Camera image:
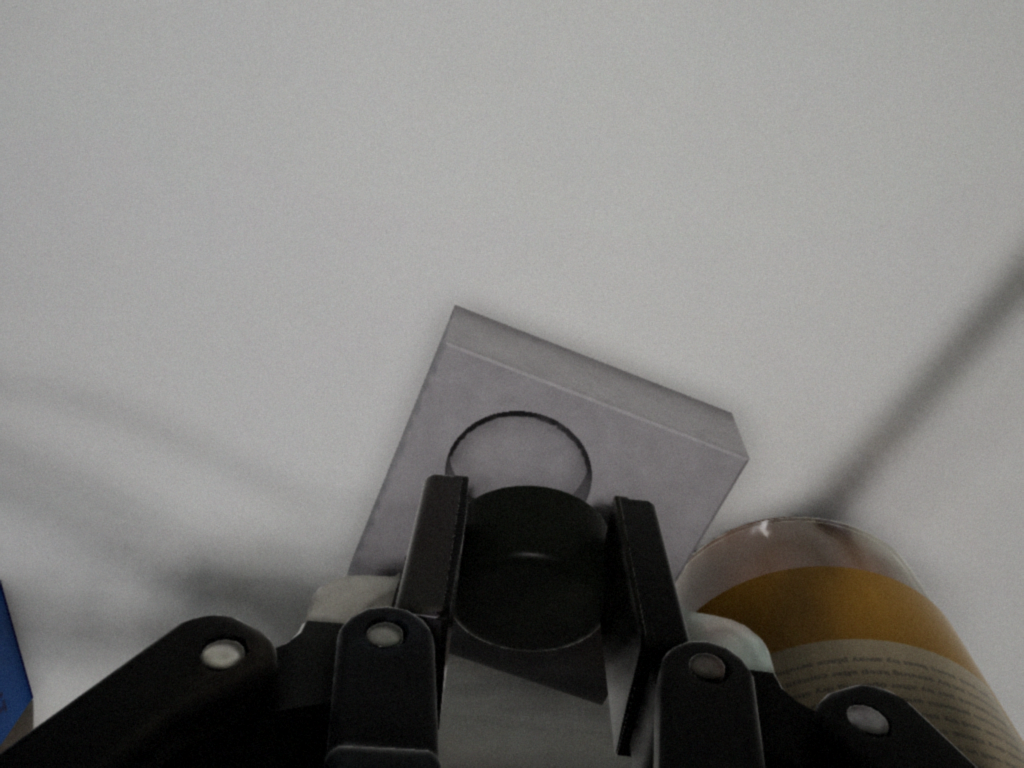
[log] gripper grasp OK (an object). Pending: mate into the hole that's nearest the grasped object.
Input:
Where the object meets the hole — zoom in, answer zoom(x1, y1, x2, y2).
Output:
zoom(360, 370, 670, 680)
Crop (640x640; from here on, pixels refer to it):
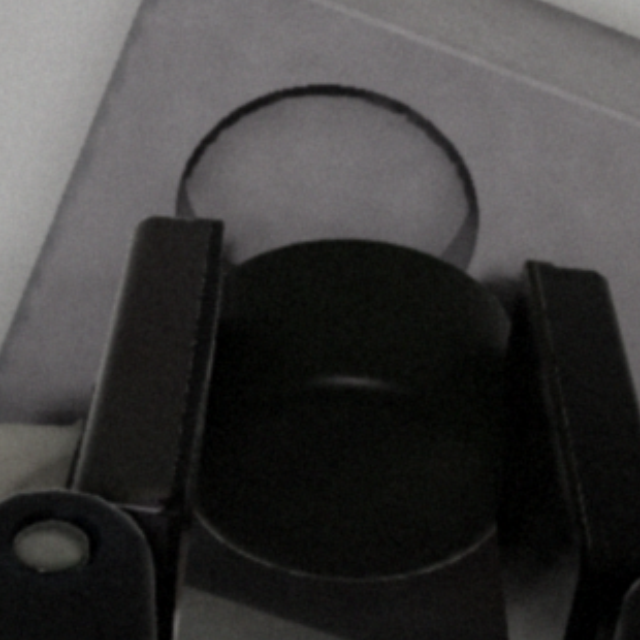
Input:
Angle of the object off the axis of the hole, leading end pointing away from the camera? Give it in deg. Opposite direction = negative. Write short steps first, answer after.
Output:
Leading end at x=351, y=348
10 mm back along its center line: x=347, y=441
If it were straight, that would be at x=349, y=417
The difference has a component of 27.0 px away from the camera
At about 9.78 px/mm, that's 27.0 / 9.78 = 2.8 mm
Its back end leans asin(2.8 / 10) = 16° that way, so its leading end points toward the camera
Answer: -16
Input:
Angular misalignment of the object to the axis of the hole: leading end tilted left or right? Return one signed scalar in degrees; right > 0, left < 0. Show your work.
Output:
Leading end at x=351, y=348
10 mm back along its center line: x=347, y=441
If it were straight, that would be at x=349, y=417
The difference has a component of 1.1 px left
At about 11.98 px/mm, that's 1.1 / 11.98 = 0.1 mm
Its back end leans asin(0.1 / 10) = 1° that way, so its leading end points right
Answer: 1
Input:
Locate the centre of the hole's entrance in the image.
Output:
x=326, y=220
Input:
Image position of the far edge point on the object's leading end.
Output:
x=346, y=448
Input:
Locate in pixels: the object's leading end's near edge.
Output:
x=356, y=235
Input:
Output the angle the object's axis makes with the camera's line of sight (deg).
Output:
51
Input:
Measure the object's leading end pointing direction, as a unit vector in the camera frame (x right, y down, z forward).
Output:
[0.05, -0.66, 0.75]
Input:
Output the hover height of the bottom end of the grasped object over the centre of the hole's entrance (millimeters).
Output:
22.1
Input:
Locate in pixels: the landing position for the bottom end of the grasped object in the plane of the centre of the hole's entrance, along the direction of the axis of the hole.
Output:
x=355, y=218
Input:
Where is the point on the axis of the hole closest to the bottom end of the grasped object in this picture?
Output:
x=319, y=350
